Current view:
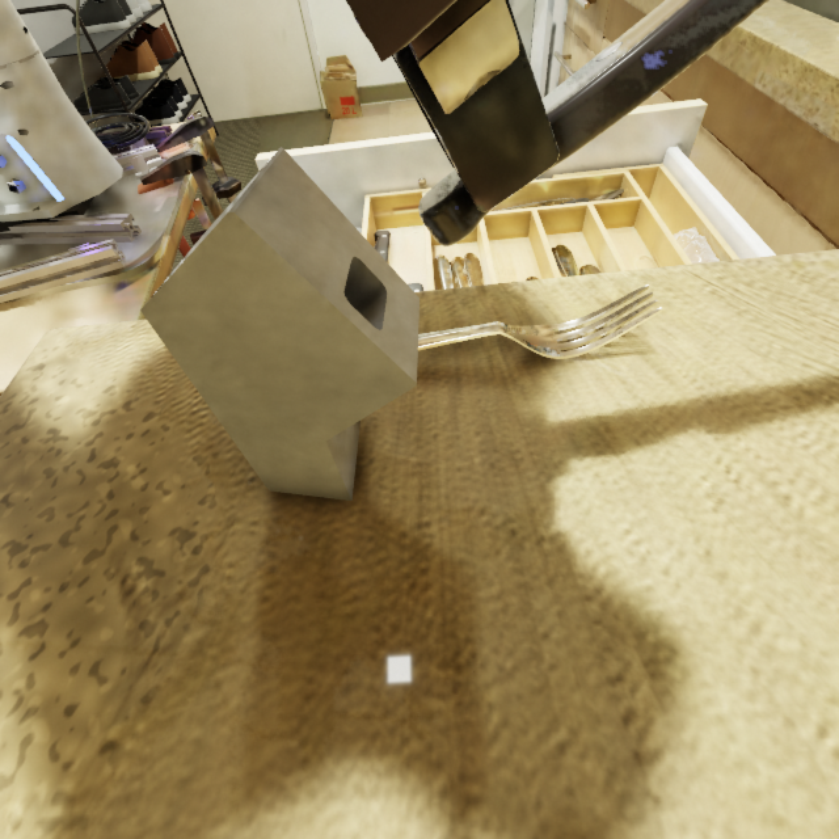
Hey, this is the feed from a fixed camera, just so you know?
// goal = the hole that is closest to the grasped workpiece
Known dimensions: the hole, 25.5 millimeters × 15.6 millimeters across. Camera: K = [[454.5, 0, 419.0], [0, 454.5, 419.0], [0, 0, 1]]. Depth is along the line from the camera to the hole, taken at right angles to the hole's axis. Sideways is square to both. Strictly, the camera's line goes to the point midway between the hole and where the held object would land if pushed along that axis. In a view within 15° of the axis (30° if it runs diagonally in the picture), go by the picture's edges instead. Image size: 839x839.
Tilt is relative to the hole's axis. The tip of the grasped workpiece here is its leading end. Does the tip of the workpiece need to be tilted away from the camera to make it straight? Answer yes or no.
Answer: yes
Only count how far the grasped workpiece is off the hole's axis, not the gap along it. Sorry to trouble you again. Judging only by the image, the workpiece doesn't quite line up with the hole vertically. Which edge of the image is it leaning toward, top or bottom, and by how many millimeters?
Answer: Top, 3.4 mm
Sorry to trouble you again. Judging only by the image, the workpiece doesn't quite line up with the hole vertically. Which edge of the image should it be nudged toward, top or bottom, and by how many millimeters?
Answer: Bottom, 3.4 mm
